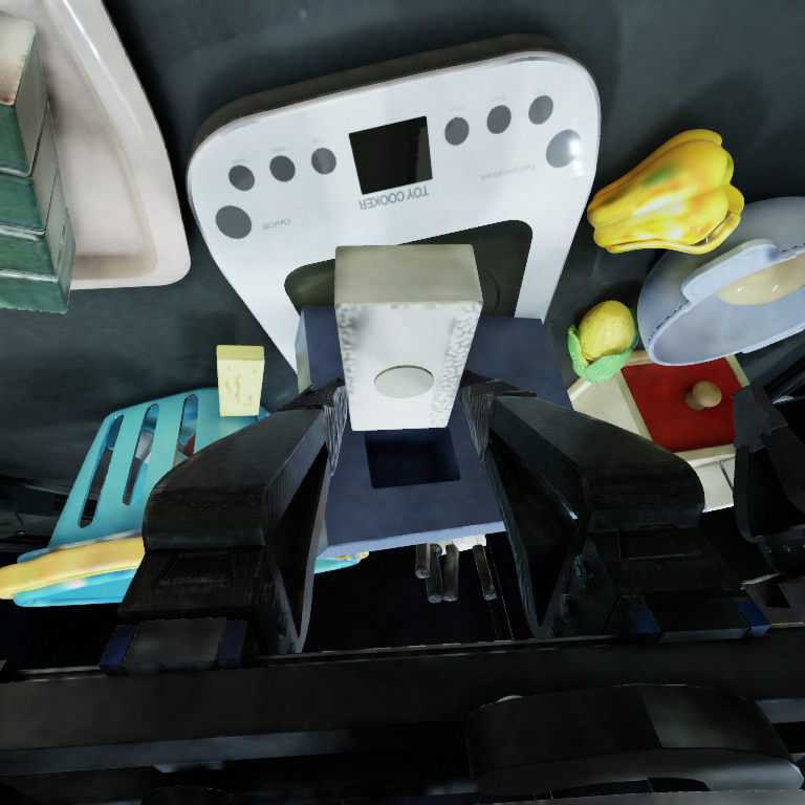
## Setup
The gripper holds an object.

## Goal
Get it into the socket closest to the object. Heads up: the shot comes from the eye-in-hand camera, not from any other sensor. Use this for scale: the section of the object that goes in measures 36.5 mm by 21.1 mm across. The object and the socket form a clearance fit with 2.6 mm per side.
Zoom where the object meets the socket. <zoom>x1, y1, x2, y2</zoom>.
<zoom>150, 150, 600, 600</zoom>
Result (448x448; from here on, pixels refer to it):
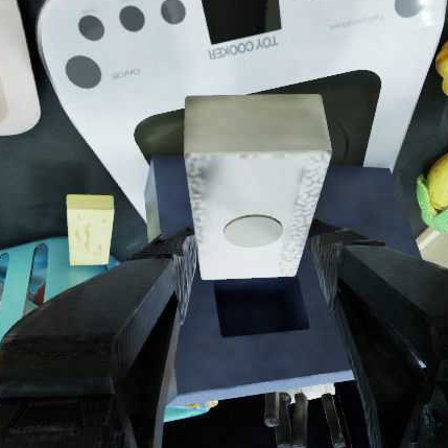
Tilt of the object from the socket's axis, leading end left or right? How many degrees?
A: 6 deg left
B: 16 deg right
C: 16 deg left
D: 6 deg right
B
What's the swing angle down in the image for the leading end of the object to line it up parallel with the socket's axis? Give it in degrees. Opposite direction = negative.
-2
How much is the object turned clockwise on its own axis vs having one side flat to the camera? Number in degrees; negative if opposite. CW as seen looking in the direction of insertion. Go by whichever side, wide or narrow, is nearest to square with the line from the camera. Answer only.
-7
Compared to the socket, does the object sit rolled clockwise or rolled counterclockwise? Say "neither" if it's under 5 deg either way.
clockwise
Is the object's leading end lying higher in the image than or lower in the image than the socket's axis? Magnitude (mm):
10.4 mm higher
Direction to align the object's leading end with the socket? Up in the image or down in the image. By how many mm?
10.4 mm down
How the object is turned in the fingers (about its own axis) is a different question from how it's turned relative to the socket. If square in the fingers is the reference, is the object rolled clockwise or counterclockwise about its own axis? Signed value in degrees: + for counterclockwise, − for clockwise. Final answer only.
1
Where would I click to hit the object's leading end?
(247, 254)
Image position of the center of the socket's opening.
(261, 304)
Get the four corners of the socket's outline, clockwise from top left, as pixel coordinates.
(212, 278), (297, 275), (310, 329), (221, 337)
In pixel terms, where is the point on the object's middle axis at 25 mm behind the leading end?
(249, 220)
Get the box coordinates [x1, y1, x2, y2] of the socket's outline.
[212, 275, 310, 337]
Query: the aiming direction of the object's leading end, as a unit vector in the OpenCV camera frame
[-0.04, 0.48, 0.88]
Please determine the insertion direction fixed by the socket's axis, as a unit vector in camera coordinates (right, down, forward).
[-0.32, 0.43, 0.84]
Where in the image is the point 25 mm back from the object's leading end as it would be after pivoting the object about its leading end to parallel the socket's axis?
(269, 224)
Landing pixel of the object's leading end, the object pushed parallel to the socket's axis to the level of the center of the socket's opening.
(229, 278)
